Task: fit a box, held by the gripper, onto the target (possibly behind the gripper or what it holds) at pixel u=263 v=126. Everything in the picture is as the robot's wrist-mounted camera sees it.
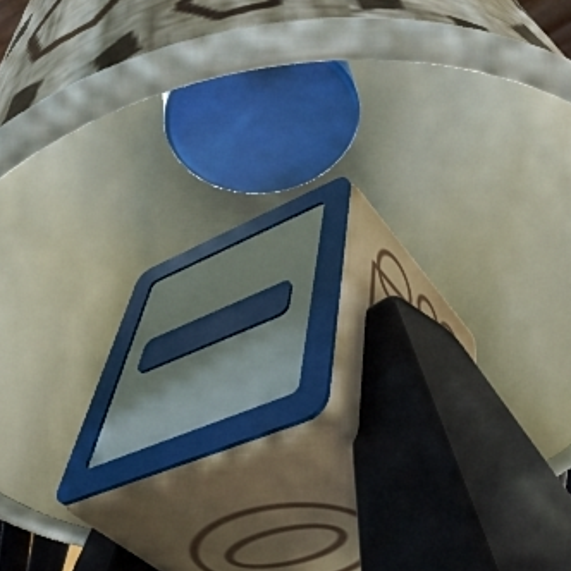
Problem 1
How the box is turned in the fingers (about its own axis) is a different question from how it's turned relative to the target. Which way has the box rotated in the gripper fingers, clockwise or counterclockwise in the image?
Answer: Clockwise

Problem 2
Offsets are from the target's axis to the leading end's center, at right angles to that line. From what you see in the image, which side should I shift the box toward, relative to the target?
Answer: The left

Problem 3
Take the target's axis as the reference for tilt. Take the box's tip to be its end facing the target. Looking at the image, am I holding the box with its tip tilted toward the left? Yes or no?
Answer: No

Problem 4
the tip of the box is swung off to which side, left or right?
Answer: right

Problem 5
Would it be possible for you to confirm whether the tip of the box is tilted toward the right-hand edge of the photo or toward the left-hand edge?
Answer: It is tilted toward the right-hand edge.

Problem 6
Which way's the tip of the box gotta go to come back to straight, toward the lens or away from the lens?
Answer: Toward

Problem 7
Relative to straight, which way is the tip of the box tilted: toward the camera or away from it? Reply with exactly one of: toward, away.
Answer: away
